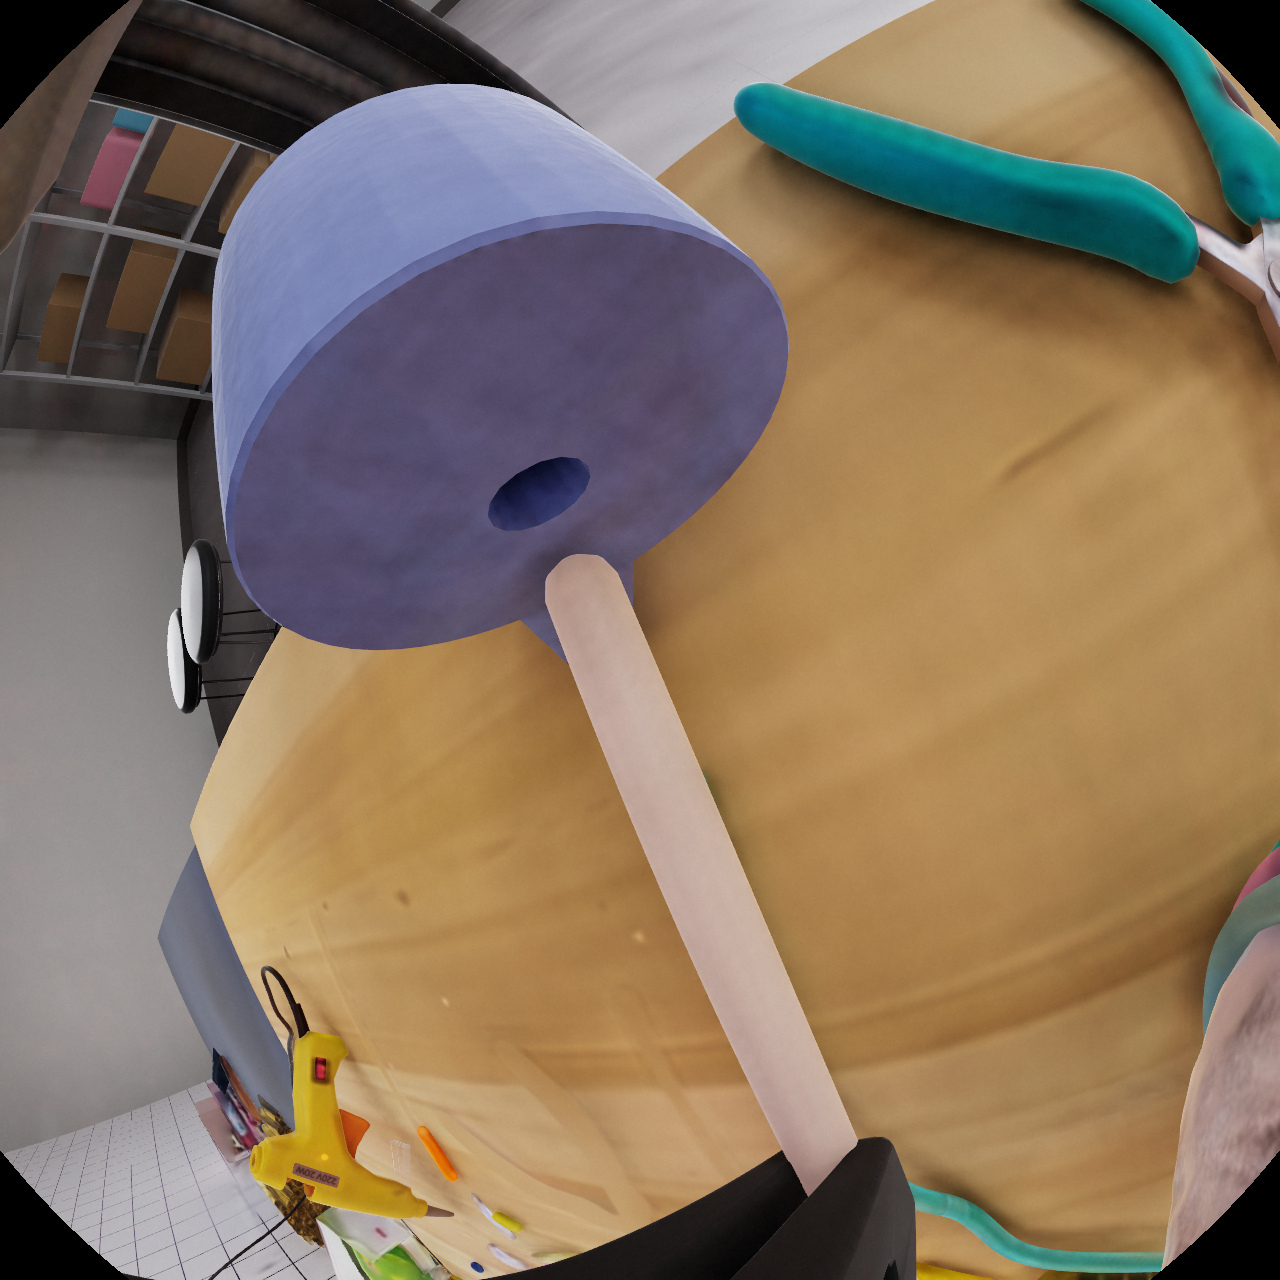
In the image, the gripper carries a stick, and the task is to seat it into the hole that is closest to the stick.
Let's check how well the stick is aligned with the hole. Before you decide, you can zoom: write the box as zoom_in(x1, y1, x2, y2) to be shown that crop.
zoom_in(340, 290, 840, 790)
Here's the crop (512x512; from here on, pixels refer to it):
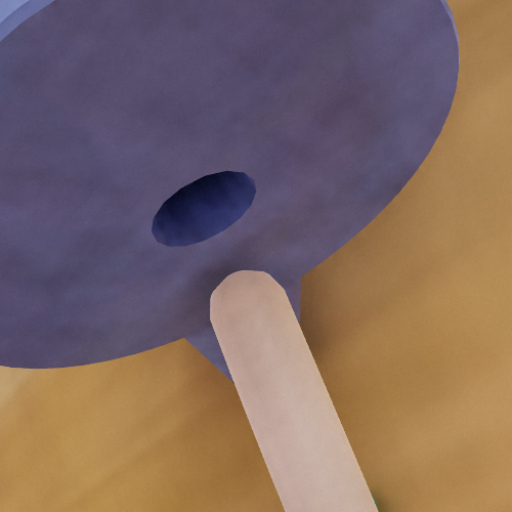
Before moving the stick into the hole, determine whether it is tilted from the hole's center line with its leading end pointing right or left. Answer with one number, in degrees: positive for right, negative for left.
6
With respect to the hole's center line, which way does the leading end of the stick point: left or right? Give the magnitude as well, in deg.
right, 6°
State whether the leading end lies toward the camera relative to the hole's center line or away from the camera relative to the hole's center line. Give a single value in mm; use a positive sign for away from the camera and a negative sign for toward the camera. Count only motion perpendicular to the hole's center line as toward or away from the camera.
9.2
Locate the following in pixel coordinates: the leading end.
[236, 277]
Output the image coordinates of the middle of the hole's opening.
[204, 210]
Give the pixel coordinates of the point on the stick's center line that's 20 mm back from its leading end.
[316, 469]
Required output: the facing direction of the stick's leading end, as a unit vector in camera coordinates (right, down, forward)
[-0.39, -0.89, 0.23]
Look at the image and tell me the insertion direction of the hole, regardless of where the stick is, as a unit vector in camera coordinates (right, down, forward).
[-0.48, -0.85, 0.24]
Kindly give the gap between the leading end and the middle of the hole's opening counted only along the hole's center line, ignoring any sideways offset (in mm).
2.9 mm
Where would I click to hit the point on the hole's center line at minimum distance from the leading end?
[218, 236]
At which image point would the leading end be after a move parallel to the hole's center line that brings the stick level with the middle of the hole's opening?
[223, 254]
